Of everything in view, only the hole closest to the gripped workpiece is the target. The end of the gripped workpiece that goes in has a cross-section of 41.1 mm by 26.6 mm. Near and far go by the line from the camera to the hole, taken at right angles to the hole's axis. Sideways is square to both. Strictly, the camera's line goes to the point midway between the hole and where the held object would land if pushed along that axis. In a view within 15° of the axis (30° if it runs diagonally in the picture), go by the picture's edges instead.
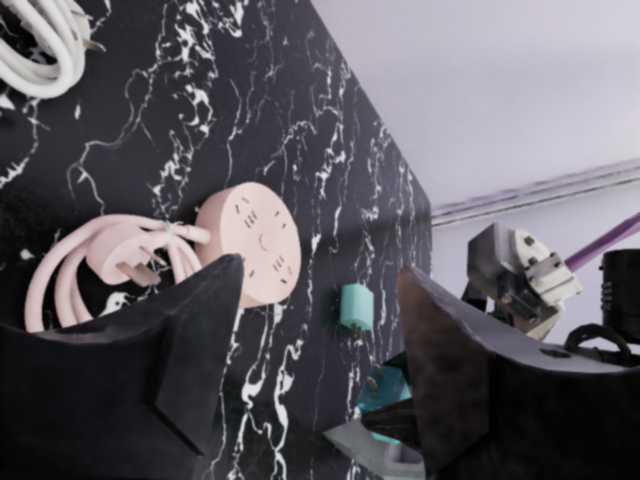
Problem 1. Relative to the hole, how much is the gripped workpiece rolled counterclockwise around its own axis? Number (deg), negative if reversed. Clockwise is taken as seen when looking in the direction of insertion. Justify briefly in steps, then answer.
Across its leading end, its midline runs from [380, 418] to [407, 424]
Matched to the hole, that would run from [380, 420] to [408, 422]
So it's rolled about 9° clockwise
=> -9
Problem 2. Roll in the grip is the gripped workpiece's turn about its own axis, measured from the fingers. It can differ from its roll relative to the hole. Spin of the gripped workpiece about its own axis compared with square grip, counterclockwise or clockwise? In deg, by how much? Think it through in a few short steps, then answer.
Across its leading end, its midline runs from [380, 418] to [407, 424]
Square in the fingers, that would run from [380, 420] to [408, 421]
So it's rolled about 10° clockwise
=> clockwise, 10°
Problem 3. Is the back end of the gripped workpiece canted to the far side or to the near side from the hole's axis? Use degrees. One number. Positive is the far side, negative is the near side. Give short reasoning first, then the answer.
Leading end at [394, 421]
50 mm back along its center line: [376, 381]
If it were straight, that would be at [368, 389]
The difference has a component of 1.9 px to the far side
At about 1.06 px/mm, that's 1.9 / 1.06 = 1.8 mm
Its back end leans asin(1.8 / 50) = 2° that way, so its leading end points to the near side
=> 2
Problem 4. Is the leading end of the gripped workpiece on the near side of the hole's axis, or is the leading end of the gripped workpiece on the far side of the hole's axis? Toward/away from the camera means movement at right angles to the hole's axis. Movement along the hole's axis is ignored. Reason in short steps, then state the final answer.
Leading end at [394, 421], hole at [408, 435]
Gap along the axis ≈ 25.7 mm
Pushed straight in, it lands at [405, 435]
Its miss has a component of 1.9 px to the far side
Scale that way ≈ 1.09 px/mm
Offset = 1.9 / 1.09 = 1.7 mm
=> far side
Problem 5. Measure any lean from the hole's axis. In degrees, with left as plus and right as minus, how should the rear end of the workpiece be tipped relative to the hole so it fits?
+11°
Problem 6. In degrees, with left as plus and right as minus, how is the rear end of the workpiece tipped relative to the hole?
-11°
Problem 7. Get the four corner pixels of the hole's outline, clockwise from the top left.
[394, 410], [427, 410], [423, 464], [387, 462]
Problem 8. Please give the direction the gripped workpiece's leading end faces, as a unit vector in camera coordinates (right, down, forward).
[0.35, 0.82, 0.46]
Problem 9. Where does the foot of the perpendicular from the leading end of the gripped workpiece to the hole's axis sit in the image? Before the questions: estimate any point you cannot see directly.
[396, 421]
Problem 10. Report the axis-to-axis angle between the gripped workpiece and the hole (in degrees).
11°
